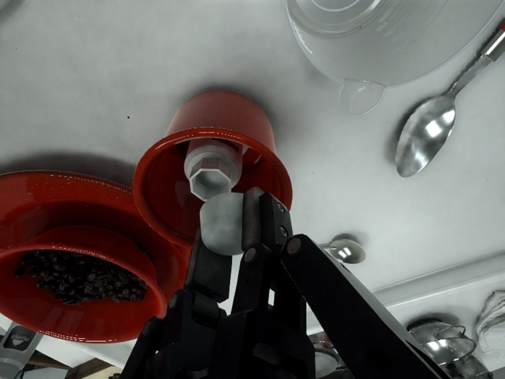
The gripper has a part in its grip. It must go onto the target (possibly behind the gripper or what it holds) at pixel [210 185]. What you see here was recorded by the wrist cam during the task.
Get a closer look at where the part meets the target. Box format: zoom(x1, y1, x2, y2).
zoom(170, 100, 330, 260)
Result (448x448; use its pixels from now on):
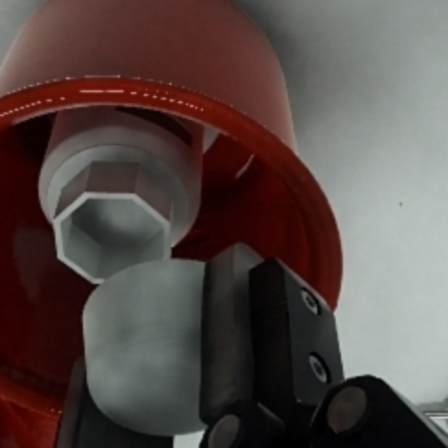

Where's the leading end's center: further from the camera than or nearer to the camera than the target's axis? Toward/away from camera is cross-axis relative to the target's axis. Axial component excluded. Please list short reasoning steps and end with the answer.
Leading end at (171, 320), target at (113, 240)
Gap along the axis ≈ 29.3 mm
Pushed straight on, it lands at (177, 226)
Its miss has a component of 21.0 px nearer to the camera
Scale that way ≈ 3.74 px/mm
Offset = 21.0 / 3.74 = 5.6 mm
Answer: Nearer

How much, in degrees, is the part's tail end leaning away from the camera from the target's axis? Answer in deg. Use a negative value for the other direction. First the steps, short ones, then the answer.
If it were straight, the part would be seen about 43° from end-on
It's seen about 50° from end-on
Its tail end leans 50 - 43 = 7° further from the camera, so its leading end points nearer to the camera
Answer: 7

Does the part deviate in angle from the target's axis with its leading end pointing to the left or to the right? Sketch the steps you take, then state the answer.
Leading end at (171, 320)
10 mm back along its center line: (173, 364)
If it were straight, that would be at (168, 359)
The difference has a component of 5.4 px to the right
At about 5.73 px/mm, that's 5.4 / 5.73 = 0.9 mm
Its tail end leans asin(0.9 / 10) = 5° that way, so its leading end points to the left
Answer: Left
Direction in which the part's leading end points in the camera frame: [-0.09, -0.70, 0.70]
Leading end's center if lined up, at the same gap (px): (98, 335)
